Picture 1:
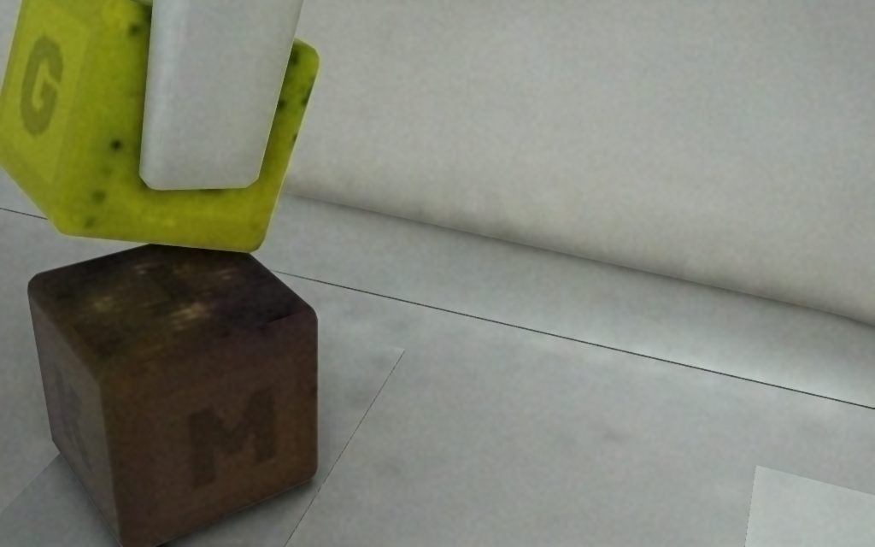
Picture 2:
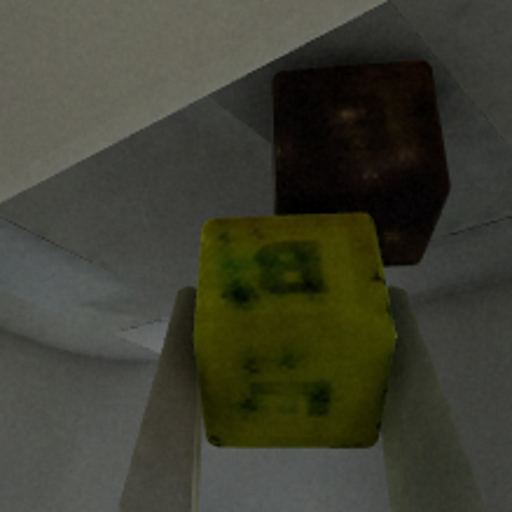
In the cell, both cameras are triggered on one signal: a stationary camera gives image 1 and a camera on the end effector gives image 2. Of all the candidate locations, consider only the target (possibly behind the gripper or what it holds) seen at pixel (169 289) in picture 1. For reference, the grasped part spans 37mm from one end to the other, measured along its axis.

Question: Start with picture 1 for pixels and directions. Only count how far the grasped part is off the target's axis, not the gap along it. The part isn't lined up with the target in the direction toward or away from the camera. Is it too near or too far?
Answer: Too far
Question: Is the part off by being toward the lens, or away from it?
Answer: Away from the lens, 15.2 mm.
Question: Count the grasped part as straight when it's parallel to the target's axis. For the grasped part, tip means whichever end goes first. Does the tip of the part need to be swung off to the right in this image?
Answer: Yes.
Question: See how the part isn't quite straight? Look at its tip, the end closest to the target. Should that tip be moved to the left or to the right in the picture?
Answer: Right
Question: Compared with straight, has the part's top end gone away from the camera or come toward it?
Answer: Away
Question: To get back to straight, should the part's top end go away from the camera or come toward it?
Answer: Toward
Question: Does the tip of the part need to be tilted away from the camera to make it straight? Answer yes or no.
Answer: yes
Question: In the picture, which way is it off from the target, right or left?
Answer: left
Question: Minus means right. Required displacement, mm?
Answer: -6.1 mm
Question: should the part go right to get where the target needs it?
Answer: yes
